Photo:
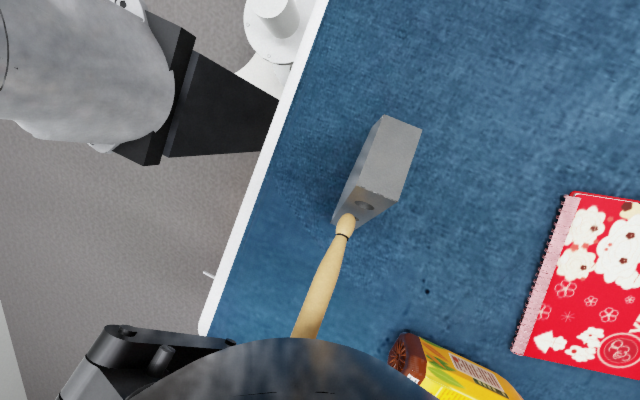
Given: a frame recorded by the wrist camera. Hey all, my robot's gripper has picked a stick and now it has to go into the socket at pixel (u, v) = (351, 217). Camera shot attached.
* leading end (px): (350, 214)
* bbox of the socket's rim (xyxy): [343, 213, 359, 221]
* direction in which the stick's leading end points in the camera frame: [0.37, -0.79, 0.49]
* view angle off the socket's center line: 76°
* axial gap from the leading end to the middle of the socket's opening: 4.7 mm
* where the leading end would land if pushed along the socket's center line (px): (352, 209)
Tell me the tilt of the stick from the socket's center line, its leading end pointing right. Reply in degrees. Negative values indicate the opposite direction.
0
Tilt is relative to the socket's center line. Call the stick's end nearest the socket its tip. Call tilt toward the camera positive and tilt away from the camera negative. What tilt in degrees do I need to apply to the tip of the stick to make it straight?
+15°
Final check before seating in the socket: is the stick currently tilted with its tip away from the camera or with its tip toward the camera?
It is tilted with its tip 15° away from the camera.
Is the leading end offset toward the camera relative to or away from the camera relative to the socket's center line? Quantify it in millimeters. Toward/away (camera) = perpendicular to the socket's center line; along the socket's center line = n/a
Unclear from this view: probably between 40.0 mm toward and 24.0 mm toward. I'd look again from closer, or from another side.
